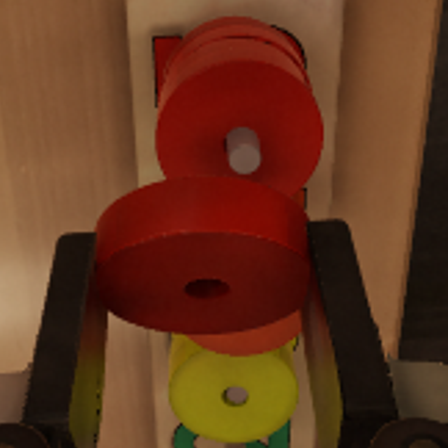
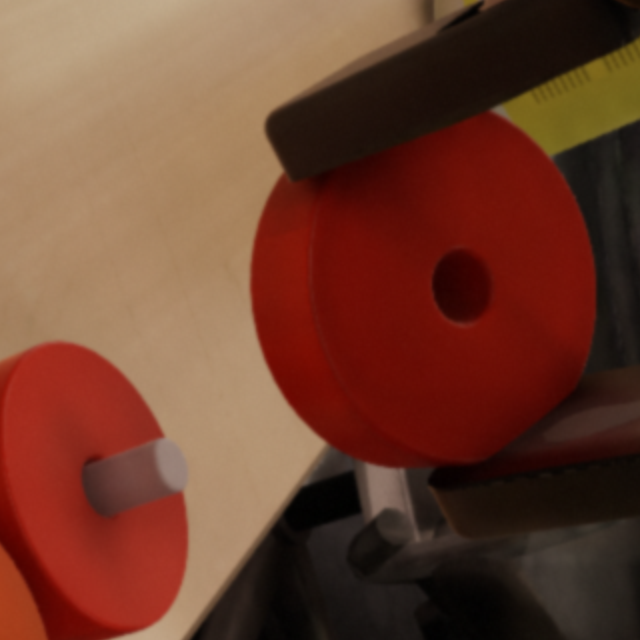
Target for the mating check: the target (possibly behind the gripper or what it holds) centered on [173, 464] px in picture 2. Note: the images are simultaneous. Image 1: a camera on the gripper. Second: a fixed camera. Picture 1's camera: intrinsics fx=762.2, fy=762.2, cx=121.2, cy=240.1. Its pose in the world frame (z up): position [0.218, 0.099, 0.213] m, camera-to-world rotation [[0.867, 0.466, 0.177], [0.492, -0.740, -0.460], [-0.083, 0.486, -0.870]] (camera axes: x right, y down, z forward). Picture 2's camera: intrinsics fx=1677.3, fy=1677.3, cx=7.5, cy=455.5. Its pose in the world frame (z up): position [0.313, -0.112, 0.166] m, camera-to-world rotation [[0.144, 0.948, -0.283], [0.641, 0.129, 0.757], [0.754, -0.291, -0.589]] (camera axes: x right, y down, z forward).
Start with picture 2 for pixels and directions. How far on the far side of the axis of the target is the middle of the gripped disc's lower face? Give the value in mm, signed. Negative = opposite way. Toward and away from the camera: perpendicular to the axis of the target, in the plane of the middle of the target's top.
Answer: -1.8

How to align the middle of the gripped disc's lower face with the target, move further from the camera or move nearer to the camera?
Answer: Further

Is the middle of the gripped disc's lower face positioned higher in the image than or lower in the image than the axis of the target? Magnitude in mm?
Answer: 9.2 mm higher

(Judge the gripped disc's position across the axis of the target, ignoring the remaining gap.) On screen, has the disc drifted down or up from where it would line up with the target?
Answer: Up

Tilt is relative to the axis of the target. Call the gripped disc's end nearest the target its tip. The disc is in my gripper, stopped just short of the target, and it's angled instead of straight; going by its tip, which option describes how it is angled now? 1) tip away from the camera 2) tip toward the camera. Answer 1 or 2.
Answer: 1

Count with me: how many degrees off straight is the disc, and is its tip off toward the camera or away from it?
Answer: 29 degrees, away from the camera.

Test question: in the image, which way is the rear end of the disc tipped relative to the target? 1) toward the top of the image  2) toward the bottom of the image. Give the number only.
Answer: 2

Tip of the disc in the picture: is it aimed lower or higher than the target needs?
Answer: higher

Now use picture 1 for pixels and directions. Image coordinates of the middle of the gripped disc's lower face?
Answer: (201, 237)

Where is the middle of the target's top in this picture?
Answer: (245, 160)

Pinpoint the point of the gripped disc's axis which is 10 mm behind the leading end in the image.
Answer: (202, 289)

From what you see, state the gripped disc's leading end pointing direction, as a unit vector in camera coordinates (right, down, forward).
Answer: [0.03, -0.86, 0.51]

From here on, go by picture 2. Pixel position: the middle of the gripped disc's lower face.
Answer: (394, 293)

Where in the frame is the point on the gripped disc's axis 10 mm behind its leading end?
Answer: (458, 281)

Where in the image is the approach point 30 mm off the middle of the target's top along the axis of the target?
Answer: (399, 383)

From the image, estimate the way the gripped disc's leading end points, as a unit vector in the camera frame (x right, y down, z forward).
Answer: [-0.43, 0.04, 0.90]

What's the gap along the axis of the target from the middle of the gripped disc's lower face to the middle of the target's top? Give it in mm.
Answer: 33.8 mm

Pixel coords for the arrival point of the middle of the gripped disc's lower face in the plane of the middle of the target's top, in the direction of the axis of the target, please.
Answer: (138, 394)

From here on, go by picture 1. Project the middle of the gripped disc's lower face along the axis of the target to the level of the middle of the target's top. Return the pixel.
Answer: (200, 159)
